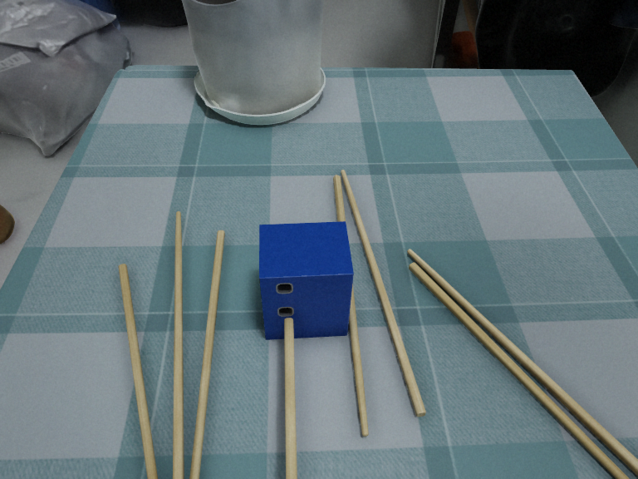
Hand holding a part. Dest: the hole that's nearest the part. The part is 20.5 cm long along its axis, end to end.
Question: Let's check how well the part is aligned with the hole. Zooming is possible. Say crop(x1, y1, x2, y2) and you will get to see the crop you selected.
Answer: crop(230, 280, 330, 380)
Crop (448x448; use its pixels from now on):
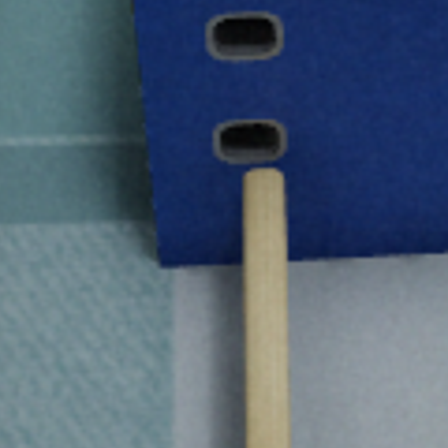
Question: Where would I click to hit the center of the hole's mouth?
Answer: (249, 141)
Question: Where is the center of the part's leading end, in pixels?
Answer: (263, 181)
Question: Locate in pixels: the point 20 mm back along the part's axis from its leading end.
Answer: (266, 309)
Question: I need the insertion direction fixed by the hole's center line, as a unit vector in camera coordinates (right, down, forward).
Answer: [-0.07, -0.72, 0.69]
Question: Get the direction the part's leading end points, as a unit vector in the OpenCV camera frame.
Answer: [-0.06, -0.64, 0.77]
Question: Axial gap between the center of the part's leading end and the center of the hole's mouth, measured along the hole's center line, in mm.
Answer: 2.4 mm
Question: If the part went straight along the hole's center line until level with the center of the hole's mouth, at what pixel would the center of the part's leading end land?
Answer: (263, 165)
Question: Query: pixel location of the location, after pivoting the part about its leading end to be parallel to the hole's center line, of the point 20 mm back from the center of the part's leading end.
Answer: (269, 321)
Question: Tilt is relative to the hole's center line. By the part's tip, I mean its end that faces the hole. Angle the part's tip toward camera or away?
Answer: toward
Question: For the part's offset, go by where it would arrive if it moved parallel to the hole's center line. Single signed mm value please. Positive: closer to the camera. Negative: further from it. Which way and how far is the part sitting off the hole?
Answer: -5.1
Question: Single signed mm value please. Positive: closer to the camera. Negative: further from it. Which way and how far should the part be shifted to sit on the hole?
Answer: 5.1
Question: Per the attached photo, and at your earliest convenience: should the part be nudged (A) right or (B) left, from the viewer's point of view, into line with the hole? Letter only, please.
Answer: B
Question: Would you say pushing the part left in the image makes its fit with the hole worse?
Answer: No
